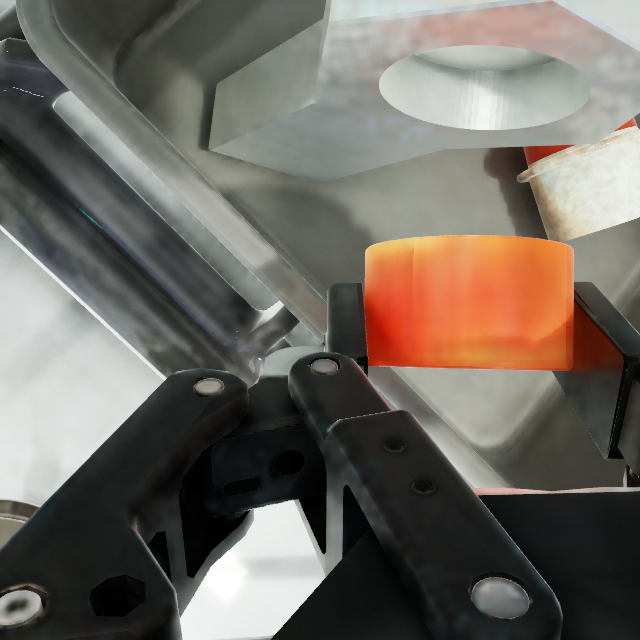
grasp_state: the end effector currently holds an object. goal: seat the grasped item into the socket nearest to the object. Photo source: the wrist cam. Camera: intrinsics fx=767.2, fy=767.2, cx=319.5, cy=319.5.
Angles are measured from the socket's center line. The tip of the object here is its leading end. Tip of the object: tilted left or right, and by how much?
Left by 4.6°
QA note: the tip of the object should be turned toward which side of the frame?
Right
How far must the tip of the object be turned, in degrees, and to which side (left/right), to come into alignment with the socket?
4.6 degrees, right
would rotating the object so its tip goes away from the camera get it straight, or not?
yes
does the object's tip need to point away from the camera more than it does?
yes
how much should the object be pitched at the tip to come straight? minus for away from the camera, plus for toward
-3.5°
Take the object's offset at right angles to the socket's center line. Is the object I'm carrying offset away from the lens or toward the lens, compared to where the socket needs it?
It's offset away from the lens.
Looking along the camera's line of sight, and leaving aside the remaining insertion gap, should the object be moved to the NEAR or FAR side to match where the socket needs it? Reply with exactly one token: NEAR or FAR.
NEAR
